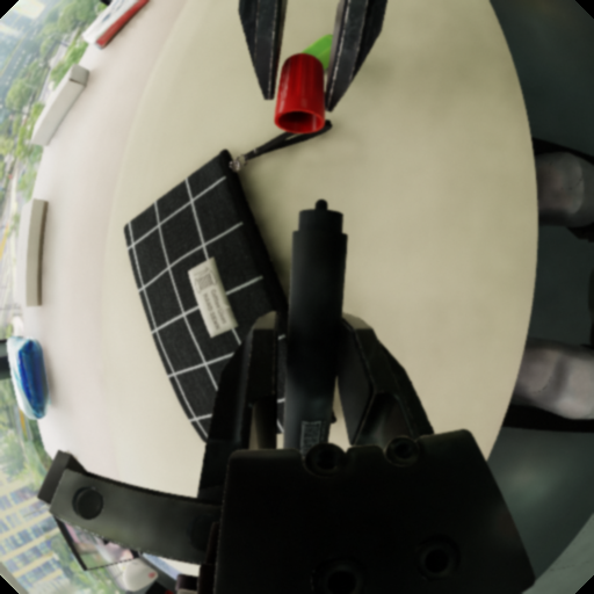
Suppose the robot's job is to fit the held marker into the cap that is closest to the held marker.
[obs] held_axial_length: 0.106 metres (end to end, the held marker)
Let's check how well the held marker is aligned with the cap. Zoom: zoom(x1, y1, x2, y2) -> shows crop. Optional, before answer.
zoom(210, 20, 560, 370)
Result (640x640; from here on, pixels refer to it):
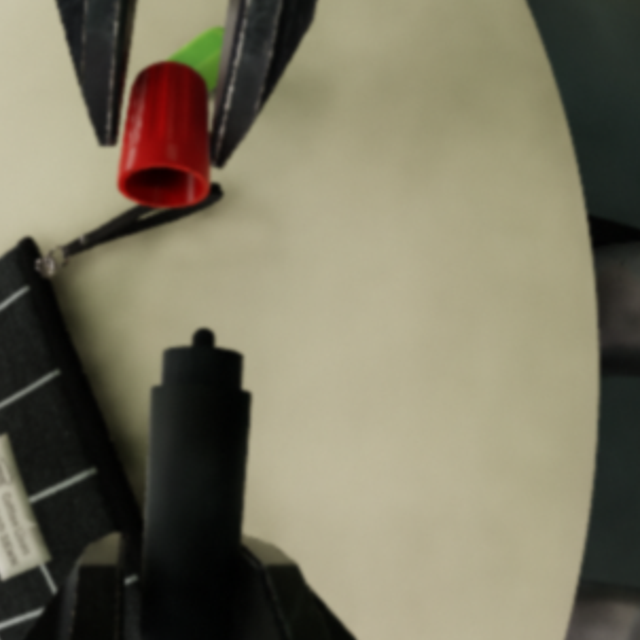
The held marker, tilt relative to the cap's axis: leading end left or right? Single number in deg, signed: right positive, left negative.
0
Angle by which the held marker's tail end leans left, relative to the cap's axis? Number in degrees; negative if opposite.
0
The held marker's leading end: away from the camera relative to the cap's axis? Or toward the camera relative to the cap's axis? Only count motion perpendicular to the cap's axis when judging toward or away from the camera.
toward
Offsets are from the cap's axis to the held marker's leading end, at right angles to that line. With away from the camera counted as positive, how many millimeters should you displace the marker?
3 mm
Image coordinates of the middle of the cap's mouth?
(163, 187)
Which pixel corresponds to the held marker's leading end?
(204, 328)
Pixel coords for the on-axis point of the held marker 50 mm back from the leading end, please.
(188, 588)
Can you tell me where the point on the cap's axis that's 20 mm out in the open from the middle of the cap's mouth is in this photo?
(158, 270)
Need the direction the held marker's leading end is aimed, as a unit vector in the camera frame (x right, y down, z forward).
[0.05, -0.99, -0.11]
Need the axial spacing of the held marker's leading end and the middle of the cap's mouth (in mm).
32 mm
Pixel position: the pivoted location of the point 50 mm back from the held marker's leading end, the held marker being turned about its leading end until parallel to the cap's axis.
(189, 590)
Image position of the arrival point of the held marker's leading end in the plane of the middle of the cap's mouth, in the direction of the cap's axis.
(209, 182)
